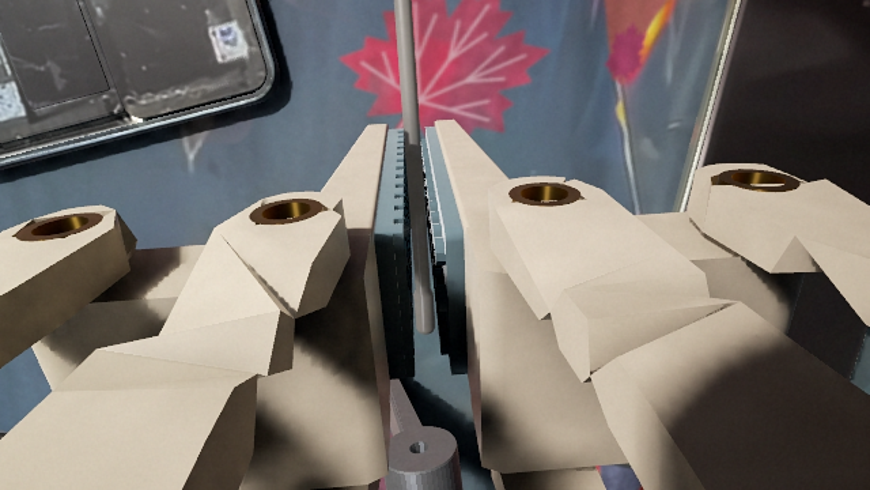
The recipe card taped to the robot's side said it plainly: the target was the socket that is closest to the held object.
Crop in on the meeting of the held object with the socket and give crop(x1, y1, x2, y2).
crop(190, 40, 640, 490)
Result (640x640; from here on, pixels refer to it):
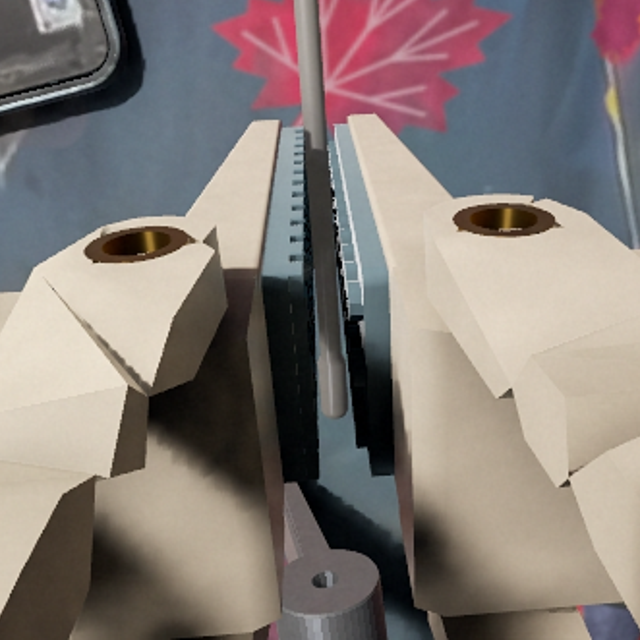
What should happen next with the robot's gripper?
Swing the held object's tail end 3° to the left and 5° away from the viewer, pivoting on its leading end. Move the held object 5.6 mm to the left and 10.4 mm away from the viewer. Then guide it straight in.
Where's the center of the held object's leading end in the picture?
(335, 414)
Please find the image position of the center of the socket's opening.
(325, 579)
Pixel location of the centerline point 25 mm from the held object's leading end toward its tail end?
(324, 261)
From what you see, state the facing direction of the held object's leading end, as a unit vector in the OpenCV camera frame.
[0.06, 0.96, 0.28]
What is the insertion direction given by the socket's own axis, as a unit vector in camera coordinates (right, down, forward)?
[0.12, 0.97, 0.20]
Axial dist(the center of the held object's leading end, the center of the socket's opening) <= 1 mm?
no
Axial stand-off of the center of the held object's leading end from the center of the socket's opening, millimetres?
35.2 mm
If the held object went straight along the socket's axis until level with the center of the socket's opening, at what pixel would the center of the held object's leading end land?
(361, 610)
